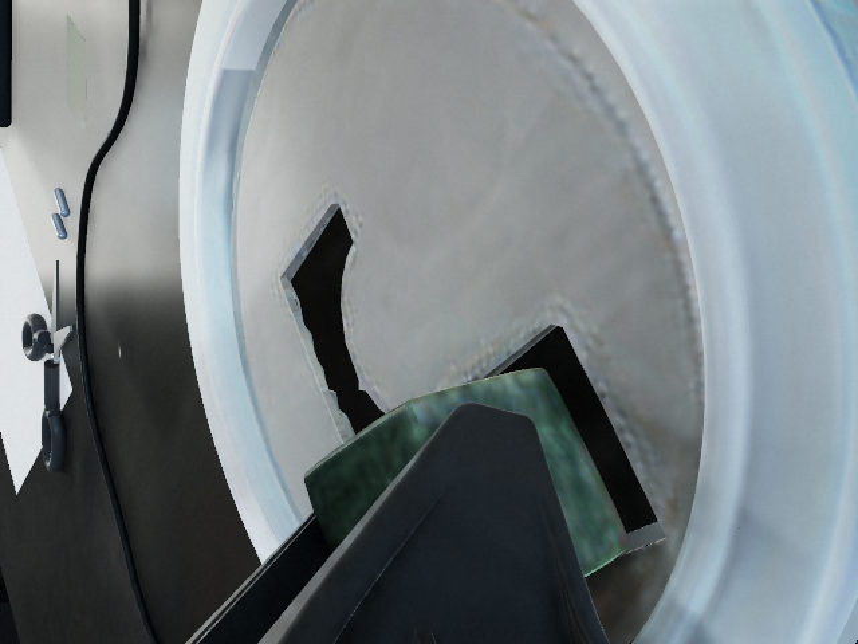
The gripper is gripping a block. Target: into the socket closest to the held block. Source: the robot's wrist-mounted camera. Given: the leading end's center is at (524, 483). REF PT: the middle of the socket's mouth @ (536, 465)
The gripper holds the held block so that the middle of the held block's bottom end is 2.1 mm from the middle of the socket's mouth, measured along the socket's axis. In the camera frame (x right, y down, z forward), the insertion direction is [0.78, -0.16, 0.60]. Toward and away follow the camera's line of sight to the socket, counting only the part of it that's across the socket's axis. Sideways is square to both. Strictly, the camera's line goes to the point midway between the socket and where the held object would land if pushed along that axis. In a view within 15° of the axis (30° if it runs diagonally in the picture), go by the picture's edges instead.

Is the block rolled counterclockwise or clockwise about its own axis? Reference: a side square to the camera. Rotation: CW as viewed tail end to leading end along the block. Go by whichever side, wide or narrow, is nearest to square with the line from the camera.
Counterclockwise
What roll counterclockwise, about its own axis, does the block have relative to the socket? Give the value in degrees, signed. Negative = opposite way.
-1
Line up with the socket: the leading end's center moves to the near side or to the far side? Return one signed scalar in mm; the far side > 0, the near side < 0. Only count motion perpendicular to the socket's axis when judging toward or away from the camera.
-2.1
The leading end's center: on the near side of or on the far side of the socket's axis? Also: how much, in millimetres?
2.1 mm to the far side
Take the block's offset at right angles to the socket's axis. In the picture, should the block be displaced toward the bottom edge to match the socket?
No
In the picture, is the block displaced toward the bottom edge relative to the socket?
Yes
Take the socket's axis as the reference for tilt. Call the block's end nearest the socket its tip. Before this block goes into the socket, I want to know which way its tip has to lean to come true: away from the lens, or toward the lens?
Toward the lens
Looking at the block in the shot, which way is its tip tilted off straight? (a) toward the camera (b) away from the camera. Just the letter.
b
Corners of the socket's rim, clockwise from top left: (437, 411), (558, 317), (671, 538), (518, 594)
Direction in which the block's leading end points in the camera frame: [0.71, -0.11, 0.70]
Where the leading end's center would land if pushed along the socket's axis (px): (533, 480)
